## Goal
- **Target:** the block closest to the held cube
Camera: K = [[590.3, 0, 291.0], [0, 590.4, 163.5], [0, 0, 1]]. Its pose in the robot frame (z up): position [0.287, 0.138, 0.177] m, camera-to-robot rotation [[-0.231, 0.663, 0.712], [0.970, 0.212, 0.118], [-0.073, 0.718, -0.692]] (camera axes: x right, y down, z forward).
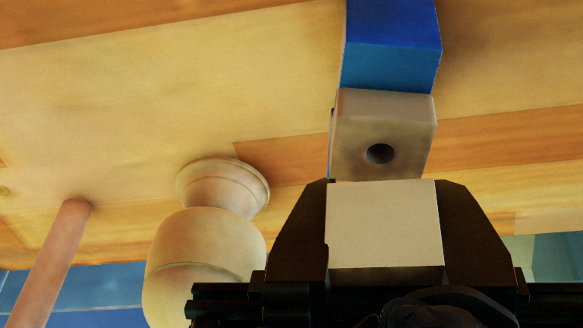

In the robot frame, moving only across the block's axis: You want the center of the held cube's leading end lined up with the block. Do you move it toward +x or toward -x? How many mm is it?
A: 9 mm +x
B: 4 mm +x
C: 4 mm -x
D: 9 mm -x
C

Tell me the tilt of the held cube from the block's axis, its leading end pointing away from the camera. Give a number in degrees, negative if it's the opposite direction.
0

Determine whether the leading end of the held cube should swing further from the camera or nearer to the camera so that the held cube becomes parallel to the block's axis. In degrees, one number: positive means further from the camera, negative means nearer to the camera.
0

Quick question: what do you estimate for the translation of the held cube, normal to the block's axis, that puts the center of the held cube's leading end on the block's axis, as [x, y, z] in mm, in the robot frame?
[-4.1, -1.3, 0.0]

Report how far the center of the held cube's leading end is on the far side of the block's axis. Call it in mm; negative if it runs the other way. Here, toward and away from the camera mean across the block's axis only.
+4

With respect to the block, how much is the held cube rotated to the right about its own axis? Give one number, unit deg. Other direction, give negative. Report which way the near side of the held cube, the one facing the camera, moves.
-11

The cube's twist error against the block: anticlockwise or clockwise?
The twist error is anticlockwise.

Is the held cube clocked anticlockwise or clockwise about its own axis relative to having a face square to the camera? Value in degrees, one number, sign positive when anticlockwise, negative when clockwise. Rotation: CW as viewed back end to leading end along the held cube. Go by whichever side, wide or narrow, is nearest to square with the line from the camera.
+1

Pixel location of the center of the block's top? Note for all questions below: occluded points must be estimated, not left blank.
(380, 154)

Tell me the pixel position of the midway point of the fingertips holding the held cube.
(382, 213)

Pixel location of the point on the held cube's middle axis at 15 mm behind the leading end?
(383, 255)

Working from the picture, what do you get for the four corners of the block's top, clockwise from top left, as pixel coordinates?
(336, 115), (439, 123), (419, 189), (328, 181)

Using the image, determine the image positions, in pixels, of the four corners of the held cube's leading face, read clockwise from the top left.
(326, 183), (434, 177), (432, 240), (337, 243)

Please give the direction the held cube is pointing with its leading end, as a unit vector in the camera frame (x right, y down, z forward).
[0.07, -0.72, 0.69]

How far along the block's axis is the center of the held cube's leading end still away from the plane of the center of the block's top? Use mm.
20 mm

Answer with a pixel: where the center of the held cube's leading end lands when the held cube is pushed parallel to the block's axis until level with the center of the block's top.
(380, 163)

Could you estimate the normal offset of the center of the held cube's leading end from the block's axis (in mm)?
4
